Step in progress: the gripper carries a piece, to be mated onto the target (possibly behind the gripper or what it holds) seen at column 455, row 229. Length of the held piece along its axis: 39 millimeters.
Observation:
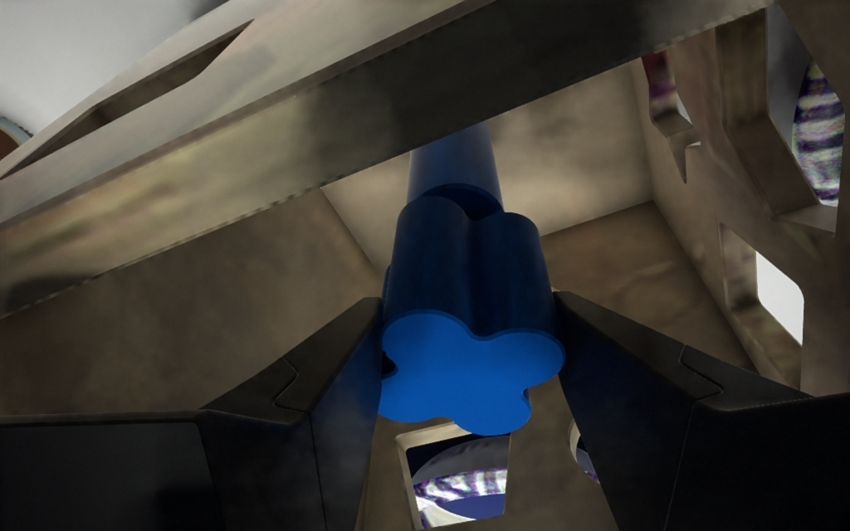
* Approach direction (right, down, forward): [0.02, -0.65, 0.76]
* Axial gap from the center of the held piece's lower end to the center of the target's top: 13.2 mm

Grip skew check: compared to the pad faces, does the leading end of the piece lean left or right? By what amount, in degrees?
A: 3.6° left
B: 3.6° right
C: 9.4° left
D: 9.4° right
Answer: B
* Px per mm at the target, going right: 3.5
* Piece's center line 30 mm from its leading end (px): (459, 346)

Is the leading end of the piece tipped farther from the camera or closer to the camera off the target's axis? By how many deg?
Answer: Farther, 0.6°
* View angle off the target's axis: 36.3°
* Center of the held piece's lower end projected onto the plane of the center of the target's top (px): (457, 230)

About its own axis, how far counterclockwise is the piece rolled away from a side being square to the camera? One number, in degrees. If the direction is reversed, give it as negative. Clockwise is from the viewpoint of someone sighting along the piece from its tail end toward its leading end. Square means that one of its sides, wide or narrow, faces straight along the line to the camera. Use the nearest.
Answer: -15.7

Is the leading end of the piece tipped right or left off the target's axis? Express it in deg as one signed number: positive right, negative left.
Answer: +1.7

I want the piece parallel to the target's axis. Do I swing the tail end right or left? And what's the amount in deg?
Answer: Right, 1.7°

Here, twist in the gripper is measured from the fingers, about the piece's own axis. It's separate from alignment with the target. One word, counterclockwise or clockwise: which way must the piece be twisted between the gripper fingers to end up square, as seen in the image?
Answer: counterclockwise

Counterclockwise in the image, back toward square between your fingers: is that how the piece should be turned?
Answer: Yes
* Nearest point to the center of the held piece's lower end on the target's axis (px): (456, 258)
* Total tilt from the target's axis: 1.8°
